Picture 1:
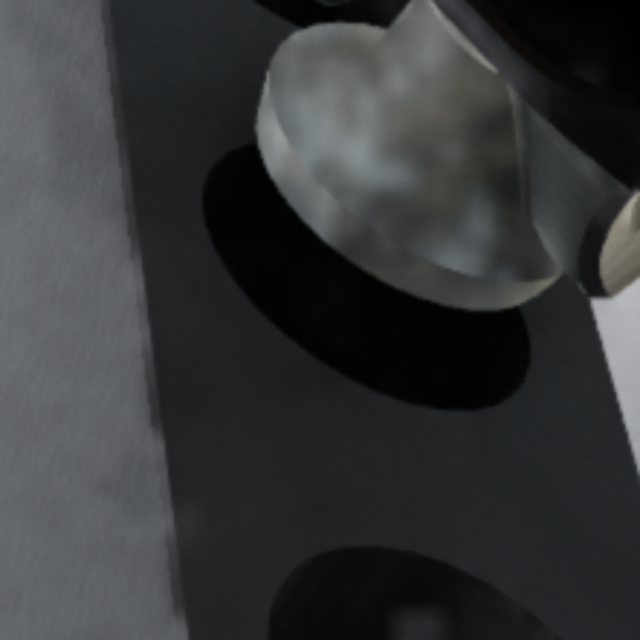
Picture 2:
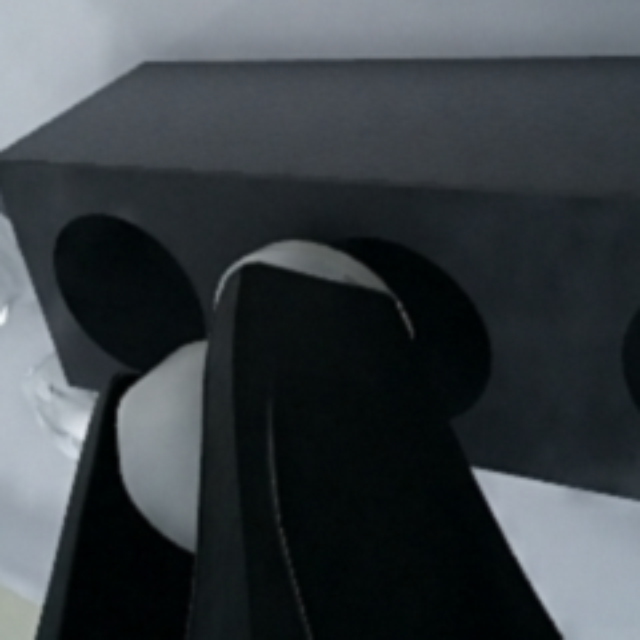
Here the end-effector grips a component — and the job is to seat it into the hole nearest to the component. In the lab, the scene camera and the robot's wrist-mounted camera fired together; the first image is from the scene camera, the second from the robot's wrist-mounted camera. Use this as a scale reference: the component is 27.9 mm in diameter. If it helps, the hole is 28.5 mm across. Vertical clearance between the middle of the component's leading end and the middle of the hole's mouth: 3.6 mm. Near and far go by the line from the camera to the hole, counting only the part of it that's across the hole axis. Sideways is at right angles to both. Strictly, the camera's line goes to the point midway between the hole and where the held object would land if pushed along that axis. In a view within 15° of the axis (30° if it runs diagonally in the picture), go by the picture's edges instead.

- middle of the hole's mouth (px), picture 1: (369, 272)
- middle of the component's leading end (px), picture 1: (407, 187)
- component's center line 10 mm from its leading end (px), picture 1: (472, 89)
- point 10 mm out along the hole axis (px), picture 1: (438, 174)
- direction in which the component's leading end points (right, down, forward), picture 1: [-0.43, 0.59, 0.69]
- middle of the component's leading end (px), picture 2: (322, 325)
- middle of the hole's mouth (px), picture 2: (388, 333)
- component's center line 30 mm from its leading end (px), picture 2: (203, 480)
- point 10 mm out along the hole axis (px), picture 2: (352, 376)
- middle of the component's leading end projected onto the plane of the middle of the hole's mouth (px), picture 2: (335, 310)
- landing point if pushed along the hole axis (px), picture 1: (384, 221)
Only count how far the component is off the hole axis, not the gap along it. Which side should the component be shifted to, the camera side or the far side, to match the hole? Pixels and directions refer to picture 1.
The camera side, 7.7 mm.
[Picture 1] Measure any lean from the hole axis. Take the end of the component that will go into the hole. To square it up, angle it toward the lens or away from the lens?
Toward the lens
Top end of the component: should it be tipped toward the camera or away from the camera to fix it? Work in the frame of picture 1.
away
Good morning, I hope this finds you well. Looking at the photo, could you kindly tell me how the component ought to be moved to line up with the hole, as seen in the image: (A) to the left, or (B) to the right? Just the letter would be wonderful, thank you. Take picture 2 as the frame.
B
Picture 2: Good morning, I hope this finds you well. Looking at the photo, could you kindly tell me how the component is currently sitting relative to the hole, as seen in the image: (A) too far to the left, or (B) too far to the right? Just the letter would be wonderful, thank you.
A
